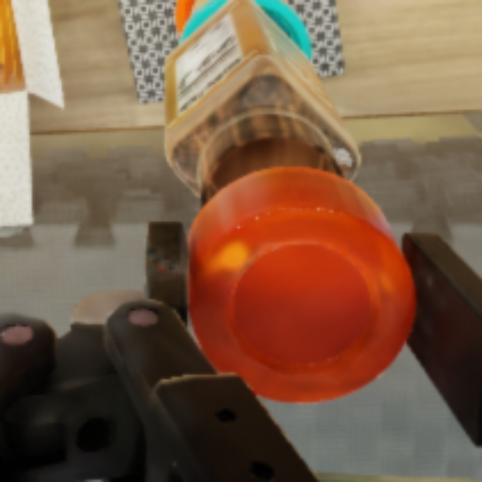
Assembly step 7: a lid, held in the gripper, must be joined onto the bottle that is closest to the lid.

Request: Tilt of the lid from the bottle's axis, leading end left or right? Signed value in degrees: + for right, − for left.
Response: -1

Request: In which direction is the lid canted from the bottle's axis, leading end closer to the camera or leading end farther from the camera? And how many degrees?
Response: 0 deg

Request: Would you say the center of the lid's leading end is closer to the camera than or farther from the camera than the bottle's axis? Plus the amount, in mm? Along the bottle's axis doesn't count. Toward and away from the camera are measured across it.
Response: Closer, 4.6 mm

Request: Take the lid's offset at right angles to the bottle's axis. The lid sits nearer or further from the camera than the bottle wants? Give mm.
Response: Nearer, 4.6 mm.
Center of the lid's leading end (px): [288, 262]
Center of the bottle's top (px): [273, 199]
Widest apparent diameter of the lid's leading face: 211 px
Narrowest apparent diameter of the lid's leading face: 187 px
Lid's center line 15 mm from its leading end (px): [302, 308]
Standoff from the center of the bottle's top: 34.1 mm
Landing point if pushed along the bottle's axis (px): [267, 184]
